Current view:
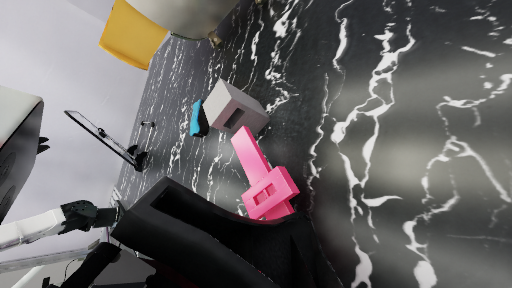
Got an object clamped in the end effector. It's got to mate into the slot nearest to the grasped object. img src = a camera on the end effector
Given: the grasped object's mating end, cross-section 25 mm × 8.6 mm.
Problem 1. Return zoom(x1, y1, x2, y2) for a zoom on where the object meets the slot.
zoom(180, 80, 300, 200)
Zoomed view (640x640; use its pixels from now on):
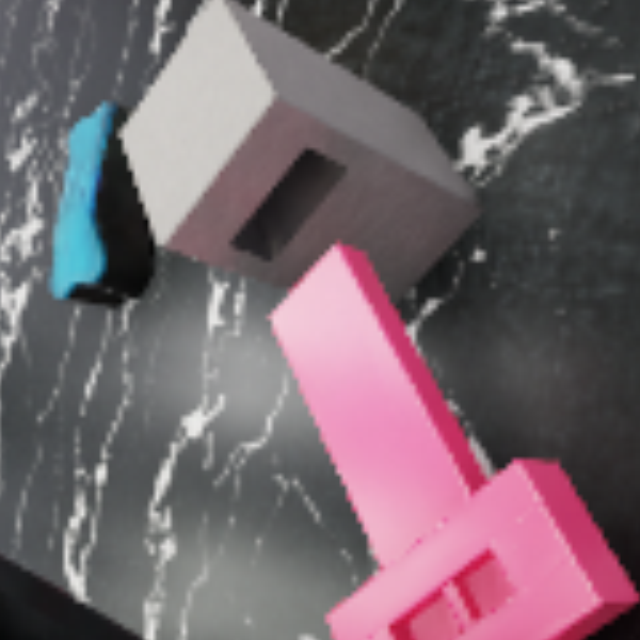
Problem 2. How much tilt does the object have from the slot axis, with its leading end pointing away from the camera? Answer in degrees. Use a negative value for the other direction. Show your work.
Leading end at (314, 283)
50 mm back along its center line: (408, 472)
If it were straight, that would be at (402, 463)
The difference has a component of 11.2 px further from the camera
At about 2.5 px/mm, that's 11.2 / 2.5 = 4.5 mm
Its rear end leans asin(4.5 / 50) = 5° that way, so its leading end points nearer to the camera
So: -5
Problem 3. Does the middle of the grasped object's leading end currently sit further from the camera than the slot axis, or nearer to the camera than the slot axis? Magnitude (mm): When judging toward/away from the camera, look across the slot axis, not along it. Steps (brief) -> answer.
Leading end at (314, 283), slot at (288, 207)
Gap along the axis ≈ 15.4 mm
Pushed straight in, it lands at (292, 238)
Its miss has a component of 30.2 px further from the camera
Scale that way ≈ 3.2 px/mm
Offset = 30.2 / 3.2 = 9.4 mm
So: 9.4 mm further
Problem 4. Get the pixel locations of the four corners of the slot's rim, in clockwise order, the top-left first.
(306, 146), (350, 168), (272, 262), (227, 245)
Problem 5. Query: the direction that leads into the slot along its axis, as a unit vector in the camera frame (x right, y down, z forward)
[-0.39, -0.71, 0.58]
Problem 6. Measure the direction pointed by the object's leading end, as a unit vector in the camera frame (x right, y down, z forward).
[-0.41, -0.76, 0.50]
